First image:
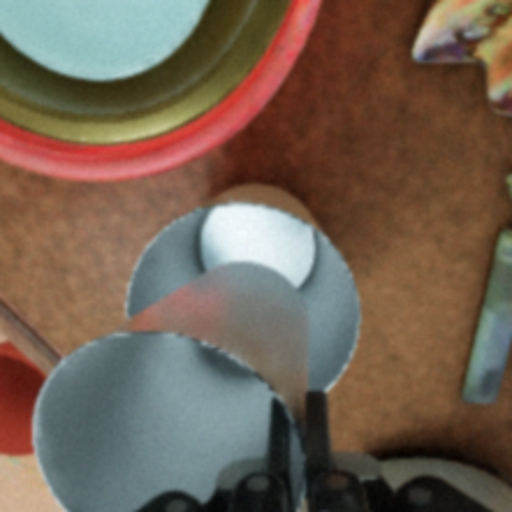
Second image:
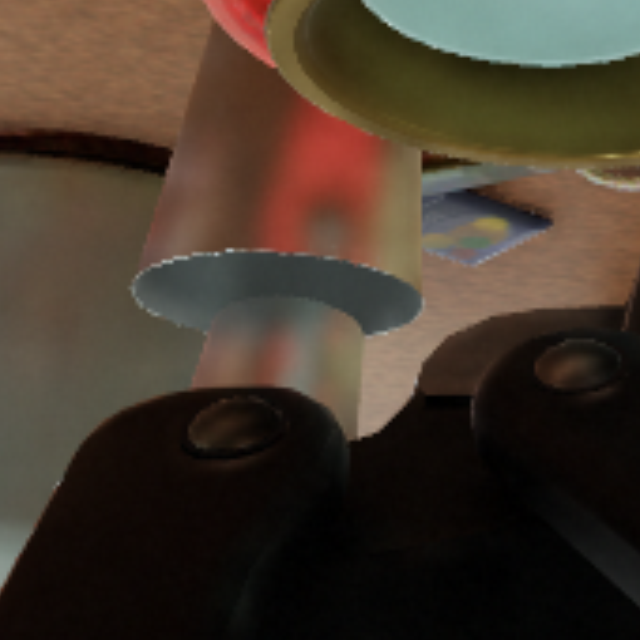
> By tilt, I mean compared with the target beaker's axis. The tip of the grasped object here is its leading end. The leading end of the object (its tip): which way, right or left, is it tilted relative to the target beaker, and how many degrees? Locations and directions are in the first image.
Right, 8°
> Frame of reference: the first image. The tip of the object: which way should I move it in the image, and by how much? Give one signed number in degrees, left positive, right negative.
8°
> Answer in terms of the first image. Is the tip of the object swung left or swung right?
It's swung right.
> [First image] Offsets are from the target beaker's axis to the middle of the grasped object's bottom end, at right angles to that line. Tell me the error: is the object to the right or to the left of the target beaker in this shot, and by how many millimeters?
To the right, 2 millimeters
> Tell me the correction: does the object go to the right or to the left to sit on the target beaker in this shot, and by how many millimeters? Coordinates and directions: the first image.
To the left, 2 millimeters
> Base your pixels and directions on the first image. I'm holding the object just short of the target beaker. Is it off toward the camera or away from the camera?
It's off toward the camera.
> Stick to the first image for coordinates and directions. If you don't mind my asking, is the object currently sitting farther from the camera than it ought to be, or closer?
closer
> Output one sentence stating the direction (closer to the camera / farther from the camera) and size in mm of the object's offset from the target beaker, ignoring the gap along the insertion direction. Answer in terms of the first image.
The object is 5 mm closer to the camera.
